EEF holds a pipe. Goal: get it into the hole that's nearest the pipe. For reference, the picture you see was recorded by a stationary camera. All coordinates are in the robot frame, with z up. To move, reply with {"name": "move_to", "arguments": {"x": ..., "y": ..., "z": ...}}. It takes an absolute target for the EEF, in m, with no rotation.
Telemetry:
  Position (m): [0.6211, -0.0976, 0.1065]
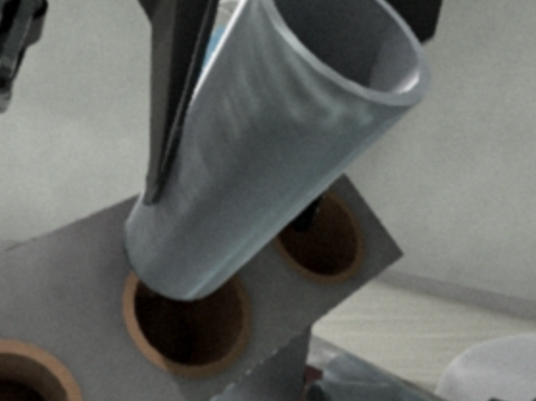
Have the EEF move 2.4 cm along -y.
{"name": "move_to", "arguments": {"x": 0.6211, "y": -0.1216, "z": 0.1065}}
